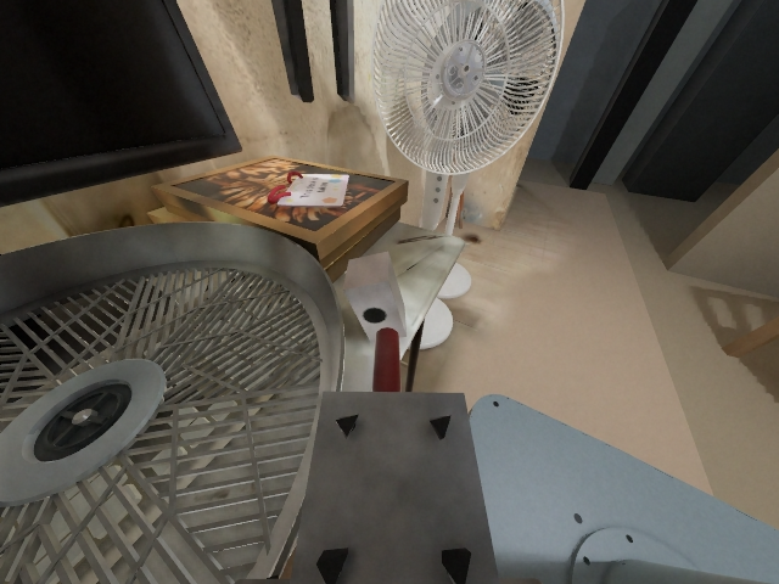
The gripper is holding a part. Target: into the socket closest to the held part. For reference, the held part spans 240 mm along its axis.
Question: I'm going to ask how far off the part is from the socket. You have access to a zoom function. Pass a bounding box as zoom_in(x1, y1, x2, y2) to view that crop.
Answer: zoom_in(330, 270, 460, 400)
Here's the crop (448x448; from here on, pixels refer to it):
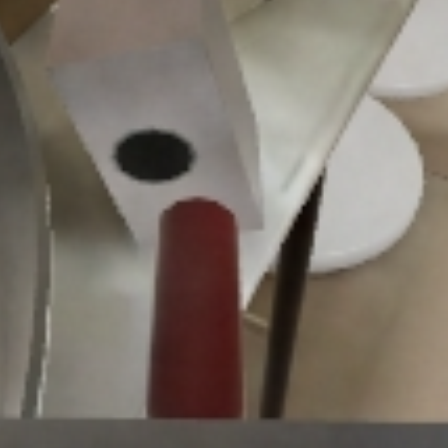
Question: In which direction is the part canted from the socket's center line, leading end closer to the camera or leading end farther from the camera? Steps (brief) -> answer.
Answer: If it were straight, the part would be seen about 53° from end-on
It's seen about 49° from end-on
Its rear end leans 53 - 49 = 4° closer to the camera, so its leading end points farther from the camera
=> Farther
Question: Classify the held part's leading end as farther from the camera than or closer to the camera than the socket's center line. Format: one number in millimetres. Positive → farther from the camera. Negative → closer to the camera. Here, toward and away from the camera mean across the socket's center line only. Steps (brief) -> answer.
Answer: Leading end at [197, 214], socket at [153, 157]
Gap along the axis ≈ 19.1 mm
Pushed straight in, it lands at [197, 158]
Its miss has a component of 0.3 px farther from the camera
Scale that way ≈ 2.37 px/mm
Offset = 0.3 / 2.37 = 0.1 mm
=> 0.1
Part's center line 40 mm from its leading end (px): [196, 354]
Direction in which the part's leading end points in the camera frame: [0.00, -0.62, 0.78]
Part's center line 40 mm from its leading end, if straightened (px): [197, 362]
